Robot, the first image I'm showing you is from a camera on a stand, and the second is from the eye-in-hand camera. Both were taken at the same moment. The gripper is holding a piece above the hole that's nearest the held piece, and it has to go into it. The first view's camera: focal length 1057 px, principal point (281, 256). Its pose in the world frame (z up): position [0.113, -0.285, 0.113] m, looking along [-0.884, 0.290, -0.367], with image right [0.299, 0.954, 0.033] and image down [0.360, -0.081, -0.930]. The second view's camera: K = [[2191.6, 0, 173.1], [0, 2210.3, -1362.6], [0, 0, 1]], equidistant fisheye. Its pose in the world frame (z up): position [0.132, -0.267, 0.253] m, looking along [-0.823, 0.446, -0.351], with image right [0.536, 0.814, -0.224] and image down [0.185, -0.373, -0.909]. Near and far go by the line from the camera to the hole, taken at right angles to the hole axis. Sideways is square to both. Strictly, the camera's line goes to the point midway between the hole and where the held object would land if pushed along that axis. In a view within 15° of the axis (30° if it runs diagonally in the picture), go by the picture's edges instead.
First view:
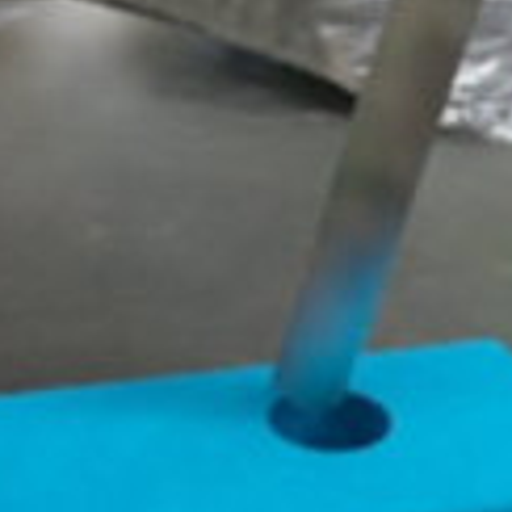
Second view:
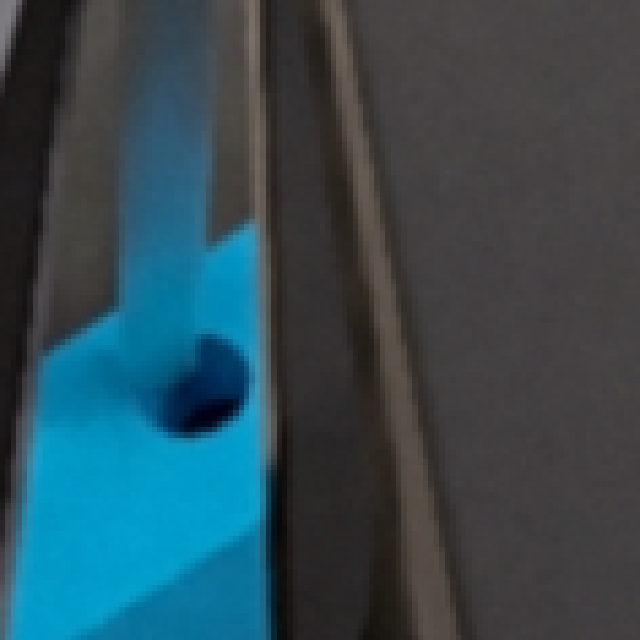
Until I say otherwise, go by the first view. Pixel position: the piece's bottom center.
(305, 391)
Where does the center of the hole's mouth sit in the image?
(329, 418)
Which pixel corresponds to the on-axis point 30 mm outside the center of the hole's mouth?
(349, 67)
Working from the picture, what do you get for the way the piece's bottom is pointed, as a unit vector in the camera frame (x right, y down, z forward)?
[-0.26, 0.86, 0.43]
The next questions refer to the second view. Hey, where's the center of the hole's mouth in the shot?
(191, 384)
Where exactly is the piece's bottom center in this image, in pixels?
(157, 359)
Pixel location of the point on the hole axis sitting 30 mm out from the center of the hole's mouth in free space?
(104, 240)
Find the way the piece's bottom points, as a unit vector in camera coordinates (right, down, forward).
[-0.02, 0.93, 0.38]
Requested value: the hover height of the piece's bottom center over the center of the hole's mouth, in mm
0.8 mm
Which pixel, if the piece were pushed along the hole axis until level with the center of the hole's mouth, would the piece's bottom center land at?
(159, 362)
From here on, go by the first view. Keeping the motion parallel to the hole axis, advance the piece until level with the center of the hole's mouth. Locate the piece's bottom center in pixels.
(305, 399)
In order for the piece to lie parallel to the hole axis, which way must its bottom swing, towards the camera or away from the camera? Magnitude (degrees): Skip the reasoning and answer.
Towards, 4°
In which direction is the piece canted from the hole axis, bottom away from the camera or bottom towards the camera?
Away
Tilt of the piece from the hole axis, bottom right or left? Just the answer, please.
Left
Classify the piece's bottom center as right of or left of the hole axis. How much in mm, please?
Left, 2.1 mm
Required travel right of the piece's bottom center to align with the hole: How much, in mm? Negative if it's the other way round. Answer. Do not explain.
2.1
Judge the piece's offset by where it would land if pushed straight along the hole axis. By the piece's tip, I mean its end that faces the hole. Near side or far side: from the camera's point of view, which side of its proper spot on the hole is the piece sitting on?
Far side
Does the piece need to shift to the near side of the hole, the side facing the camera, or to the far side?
near
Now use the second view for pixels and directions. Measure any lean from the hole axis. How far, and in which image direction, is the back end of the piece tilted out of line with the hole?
12° to the right
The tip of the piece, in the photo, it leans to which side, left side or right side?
left
